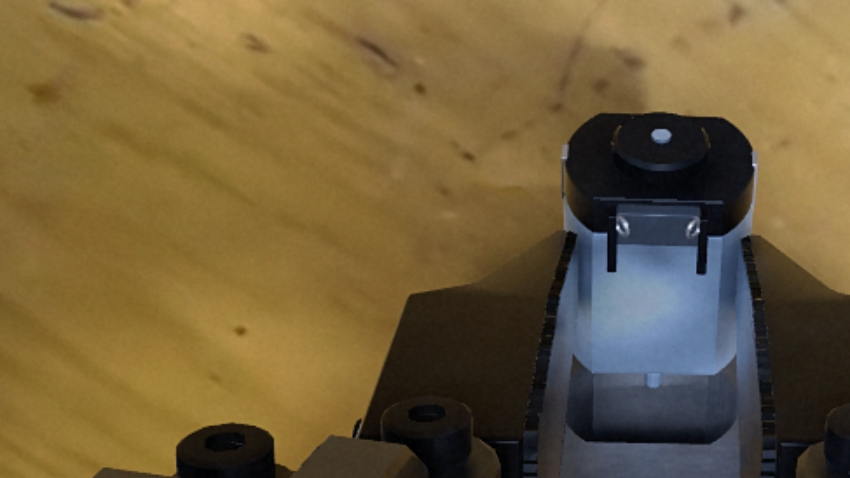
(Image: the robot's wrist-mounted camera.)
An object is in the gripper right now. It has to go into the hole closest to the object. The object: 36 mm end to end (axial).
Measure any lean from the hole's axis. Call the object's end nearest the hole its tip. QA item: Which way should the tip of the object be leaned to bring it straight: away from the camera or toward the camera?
The tip should be leaned 9° toward the camera.

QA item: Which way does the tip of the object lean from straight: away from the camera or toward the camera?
The tip leans 9° away from the camera.

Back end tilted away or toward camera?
toward
